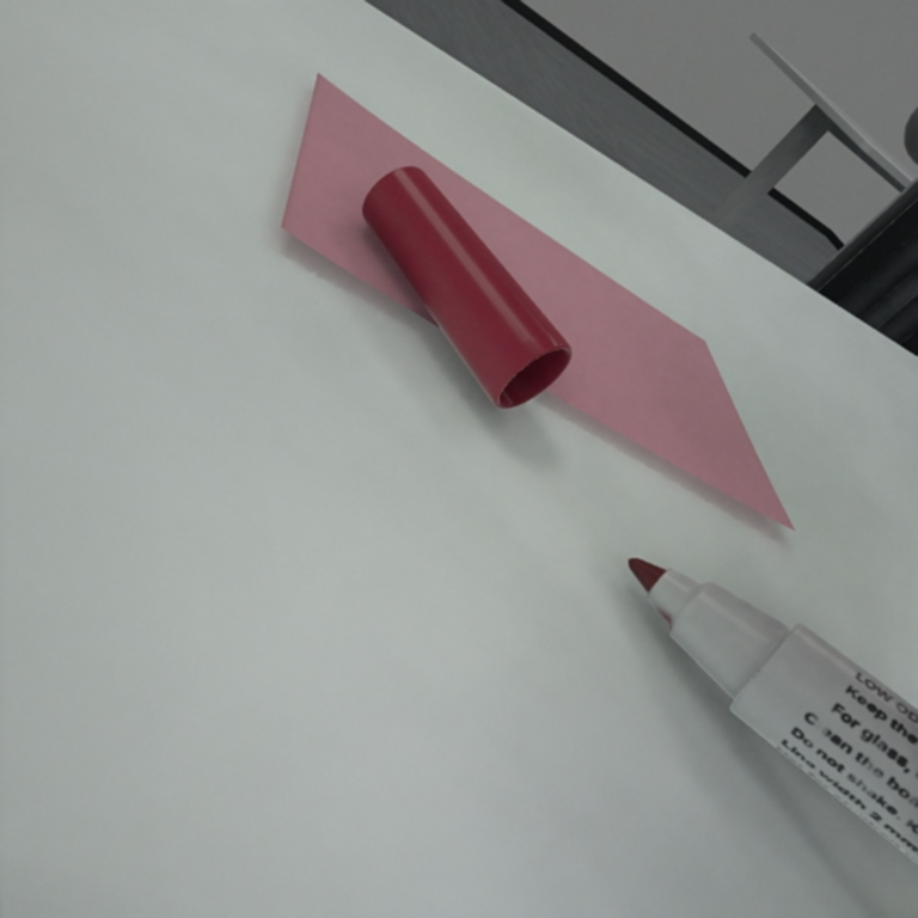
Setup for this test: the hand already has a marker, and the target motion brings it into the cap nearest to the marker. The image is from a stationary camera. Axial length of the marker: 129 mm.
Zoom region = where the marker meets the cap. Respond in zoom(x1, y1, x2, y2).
zoom(350, 310, 850, 810)
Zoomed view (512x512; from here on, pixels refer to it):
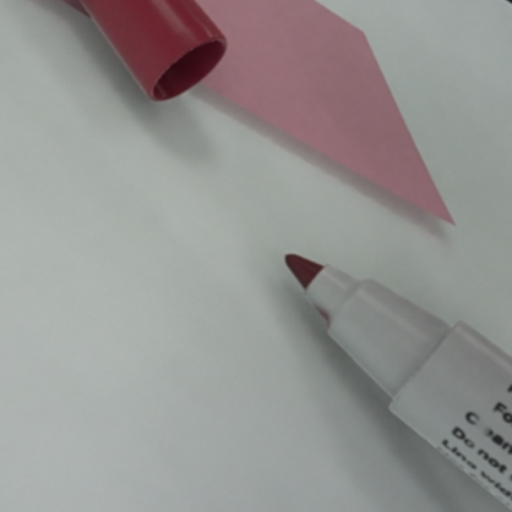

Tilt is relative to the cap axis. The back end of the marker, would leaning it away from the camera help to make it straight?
Yes

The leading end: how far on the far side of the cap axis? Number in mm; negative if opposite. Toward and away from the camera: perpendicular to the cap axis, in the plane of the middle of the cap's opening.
2

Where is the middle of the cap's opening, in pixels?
(189, 70)

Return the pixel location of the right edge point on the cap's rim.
(223, 44)

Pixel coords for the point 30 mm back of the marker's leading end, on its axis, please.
(454, 386)

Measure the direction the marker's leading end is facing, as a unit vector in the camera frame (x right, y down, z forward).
[-0.72, -0.58, 0.38]

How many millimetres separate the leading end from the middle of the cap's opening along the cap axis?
32 mm

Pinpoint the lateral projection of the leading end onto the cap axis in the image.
(312, 231)

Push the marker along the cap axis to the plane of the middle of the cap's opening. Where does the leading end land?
(164, 95)
